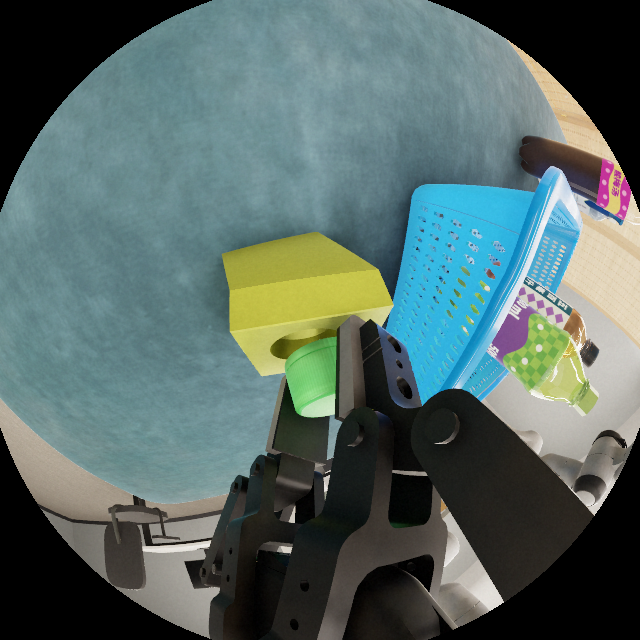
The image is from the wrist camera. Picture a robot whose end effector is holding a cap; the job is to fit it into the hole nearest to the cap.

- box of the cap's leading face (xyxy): [284, 336, 361, 378]
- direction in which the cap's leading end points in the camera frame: [-0.25, -0.76, 0.59]
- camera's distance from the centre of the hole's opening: 10.1 cm
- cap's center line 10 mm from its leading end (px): (331, 383)
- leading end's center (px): (324, 359)
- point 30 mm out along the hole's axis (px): (321, 415)
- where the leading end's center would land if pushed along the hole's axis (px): (318, 335)
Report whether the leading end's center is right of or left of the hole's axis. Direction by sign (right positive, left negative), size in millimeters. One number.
+5.5
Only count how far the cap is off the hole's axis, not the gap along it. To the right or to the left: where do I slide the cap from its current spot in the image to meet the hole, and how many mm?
To the left, 5.5 mm
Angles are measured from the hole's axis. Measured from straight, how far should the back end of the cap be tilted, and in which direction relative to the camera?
9°, away from the camera
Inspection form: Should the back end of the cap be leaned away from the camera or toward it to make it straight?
The back end should be leaned 9° away from the camera.
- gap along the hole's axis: 10.4 mm
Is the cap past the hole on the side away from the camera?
No
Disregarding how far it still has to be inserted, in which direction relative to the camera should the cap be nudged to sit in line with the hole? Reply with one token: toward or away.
away
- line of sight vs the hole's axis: 68 deg
